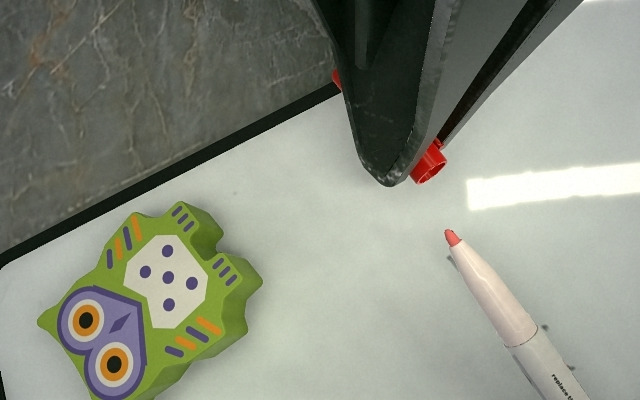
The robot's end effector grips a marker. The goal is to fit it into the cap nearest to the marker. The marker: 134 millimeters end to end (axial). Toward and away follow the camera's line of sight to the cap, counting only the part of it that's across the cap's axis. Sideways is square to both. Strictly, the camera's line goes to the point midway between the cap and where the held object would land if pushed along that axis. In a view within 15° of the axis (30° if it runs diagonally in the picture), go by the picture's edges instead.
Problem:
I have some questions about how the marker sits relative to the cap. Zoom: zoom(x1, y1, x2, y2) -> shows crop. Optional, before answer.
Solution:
zoom(310, 140, 530, 360)
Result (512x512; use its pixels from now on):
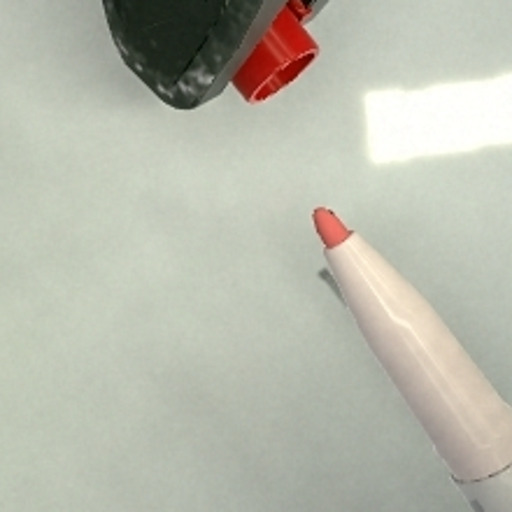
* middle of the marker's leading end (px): [316, 208]
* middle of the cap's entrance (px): [284, 76]
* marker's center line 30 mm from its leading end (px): [475, 433]
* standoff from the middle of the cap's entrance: 15.3 mm
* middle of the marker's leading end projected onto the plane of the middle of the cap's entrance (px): [231, 100]
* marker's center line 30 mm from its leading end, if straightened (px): [500, 444]
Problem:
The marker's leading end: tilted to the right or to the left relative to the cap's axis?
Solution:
right
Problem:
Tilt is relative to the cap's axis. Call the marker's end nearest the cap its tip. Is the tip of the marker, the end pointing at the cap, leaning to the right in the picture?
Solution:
Yes
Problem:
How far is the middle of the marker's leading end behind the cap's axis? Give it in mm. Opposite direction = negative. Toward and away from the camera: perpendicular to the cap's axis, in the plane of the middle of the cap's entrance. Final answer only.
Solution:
-7.1
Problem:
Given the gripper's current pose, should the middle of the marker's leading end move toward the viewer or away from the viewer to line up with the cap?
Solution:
away
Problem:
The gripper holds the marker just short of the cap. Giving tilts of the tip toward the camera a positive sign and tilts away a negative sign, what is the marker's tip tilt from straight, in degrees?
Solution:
+16°
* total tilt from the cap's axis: 16°
